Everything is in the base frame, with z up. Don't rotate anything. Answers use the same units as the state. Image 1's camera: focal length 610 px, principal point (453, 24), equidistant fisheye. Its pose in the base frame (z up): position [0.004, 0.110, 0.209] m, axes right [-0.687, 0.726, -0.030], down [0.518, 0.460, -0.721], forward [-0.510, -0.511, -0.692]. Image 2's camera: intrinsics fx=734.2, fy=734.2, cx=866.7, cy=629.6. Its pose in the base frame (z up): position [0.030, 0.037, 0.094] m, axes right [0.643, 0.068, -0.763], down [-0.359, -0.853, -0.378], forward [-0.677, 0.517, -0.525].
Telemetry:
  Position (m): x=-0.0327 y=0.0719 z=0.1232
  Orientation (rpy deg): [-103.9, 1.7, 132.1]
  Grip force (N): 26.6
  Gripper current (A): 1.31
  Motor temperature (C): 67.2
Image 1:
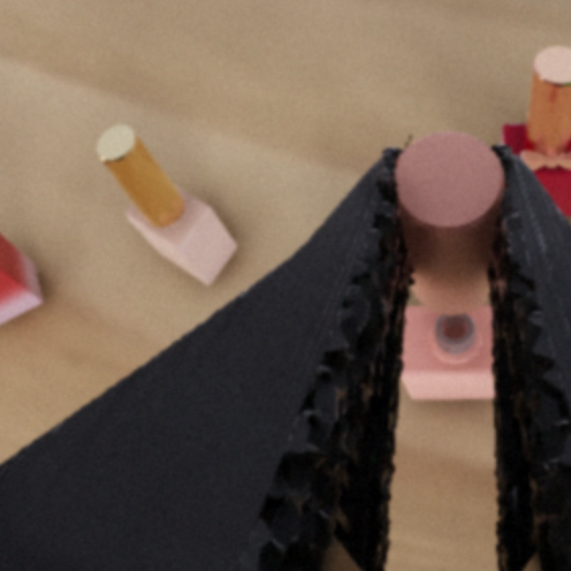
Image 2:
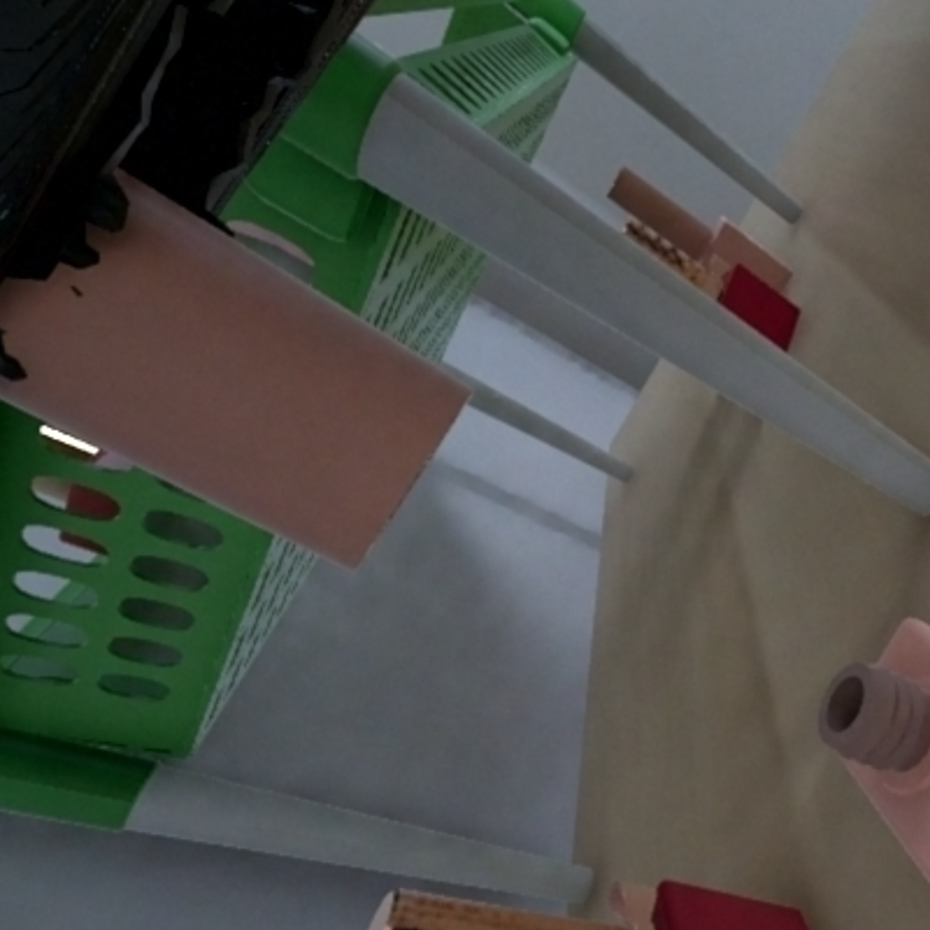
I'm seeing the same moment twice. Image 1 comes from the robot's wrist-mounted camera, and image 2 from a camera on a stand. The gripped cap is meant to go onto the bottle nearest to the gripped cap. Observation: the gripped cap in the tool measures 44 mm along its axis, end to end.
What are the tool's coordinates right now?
x=-0.0327 y=0.0719 z=0.1232
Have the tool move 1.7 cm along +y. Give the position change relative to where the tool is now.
x=0.0000 y=0.0170 z=0.0000
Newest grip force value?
26.6 N
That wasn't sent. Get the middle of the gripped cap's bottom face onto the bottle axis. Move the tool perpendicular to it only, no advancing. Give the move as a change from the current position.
x=-0.0016 y=-0.0029 z=0.0000
